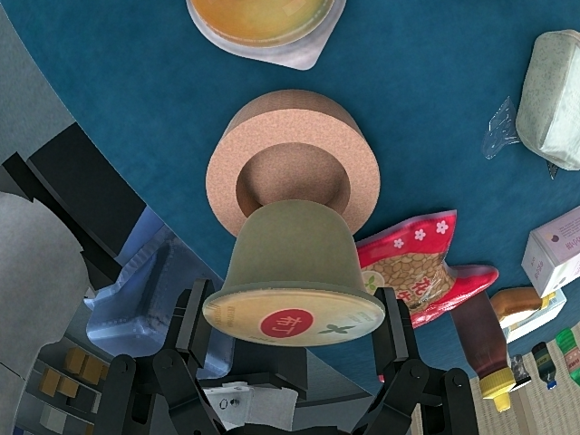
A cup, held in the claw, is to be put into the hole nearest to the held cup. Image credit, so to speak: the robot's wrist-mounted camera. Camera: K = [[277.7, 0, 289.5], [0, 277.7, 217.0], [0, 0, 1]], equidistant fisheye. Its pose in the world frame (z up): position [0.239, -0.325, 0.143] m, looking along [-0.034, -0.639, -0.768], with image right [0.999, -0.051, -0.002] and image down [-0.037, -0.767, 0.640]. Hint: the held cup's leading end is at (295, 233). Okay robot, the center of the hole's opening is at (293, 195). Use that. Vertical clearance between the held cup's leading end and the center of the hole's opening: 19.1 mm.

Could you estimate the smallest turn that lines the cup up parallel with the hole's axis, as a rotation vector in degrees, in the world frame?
[-10, 2, 0]
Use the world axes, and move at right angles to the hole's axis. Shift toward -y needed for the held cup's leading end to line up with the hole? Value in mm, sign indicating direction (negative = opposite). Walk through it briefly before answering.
Move to the right ≈ -1.0 mm, along [1.00, -0.03, 0.00]
Move further from the camera ≈ -10.6 mm, along [-0.03, -1.00, 0.00]
y: -1.0 × -0.03 + -10.6 × -1.0 = 10.6 mm
So: -10.6
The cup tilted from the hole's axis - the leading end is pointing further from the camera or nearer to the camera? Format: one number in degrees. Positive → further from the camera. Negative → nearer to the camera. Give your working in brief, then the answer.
If it were straight, the cup would be seen about 43° from end-on
It's seen about 53° from end-on
Its back end leans 53 - 43 = 10° further from the camera, so its leading end points nearer to the camera
So: -10
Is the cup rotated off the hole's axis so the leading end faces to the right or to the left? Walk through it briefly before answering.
Leading end at (295, 233)
50 mm back along its center line: (293, 326)
If it were straight, that would be at (297, 318)
The difference has a component of 3.7 px to the left
At about 2.43 px/mm, that's 3.7 / 2.43 = 1.5 mm
Its back end leans asin(1.5 / 50) = 2° that way, so its leading end points to the right
So: Right
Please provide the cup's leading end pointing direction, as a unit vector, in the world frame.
[0.04, 0.18, -0.98]
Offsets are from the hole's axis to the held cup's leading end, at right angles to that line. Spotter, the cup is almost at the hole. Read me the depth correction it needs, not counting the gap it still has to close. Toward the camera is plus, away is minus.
+10.6 mm
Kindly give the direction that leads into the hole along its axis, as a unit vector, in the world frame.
[0.00, 0.00, -1.00]
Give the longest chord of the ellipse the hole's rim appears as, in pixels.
115 px
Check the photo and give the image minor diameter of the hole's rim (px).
94 px
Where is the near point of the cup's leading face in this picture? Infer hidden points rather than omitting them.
(294, 197)
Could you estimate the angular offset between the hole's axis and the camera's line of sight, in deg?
35°
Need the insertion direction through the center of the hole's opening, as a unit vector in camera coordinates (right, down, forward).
[0.00, -0.64, 0.77]
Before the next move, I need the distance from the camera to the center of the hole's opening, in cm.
15.3 cm
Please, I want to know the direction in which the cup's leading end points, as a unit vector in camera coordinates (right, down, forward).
[0.03, -0.77, 0.64]
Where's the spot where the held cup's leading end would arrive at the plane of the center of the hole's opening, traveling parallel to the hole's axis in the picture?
(295, 210)
